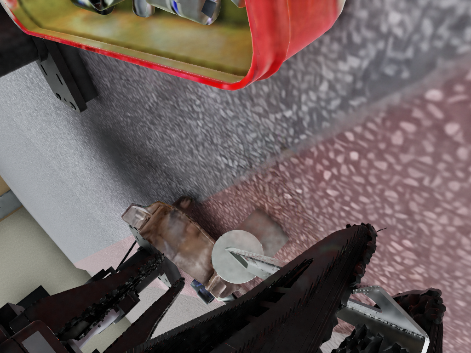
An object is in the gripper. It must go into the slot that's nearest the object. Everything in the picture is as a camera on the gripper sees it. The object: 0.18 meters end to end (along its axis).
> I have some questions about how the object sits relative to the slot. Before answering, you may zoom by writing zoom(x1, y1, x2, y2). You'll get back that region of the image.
zoom(170, 210, 270, 310)
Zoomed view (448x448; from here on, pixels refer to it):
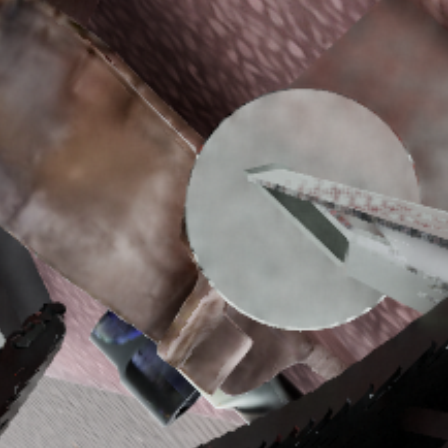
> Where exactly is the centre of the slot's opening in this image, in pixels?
(303, 206)
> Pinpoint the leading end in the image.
(309, 214)
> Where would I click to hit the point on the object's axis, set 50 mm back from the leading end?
(383, 243)
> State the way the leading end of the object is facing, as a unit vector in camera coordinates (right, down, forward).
[-0.17, 0.14, 0.97]
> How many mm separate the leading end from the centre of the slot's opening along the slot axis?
Can't tell exactly from nearly end-on: roughly 10 to 39 mm. A side view would settle it.
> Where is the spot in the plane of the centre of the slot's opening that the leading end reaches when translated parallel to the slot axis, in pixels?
(316, 216)
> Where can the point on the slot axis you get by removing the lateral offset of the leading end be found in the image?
(294, 204)
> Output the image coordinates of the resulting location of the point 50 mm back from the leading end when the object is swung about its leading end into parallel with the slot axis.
(290, 210)
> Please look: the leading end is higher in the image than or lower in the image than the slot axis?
Lower
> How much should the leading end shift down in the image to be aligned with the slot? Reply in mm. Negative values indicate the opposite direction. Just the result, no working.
-1.5
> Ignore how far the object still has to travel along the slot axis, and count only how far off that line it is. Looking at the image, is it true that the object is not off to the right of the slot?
No
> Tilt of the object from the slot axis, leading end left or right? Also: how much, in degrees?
Left, 13.0°
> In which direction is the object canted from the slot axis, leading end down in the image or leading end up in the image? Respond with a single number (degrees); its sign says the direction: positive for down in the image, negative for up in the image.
-4.5
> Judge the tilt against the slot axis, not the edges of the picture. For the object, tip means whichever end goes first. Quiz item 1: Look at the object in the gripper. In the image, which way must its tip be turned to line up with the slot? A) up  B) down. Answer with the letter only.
B
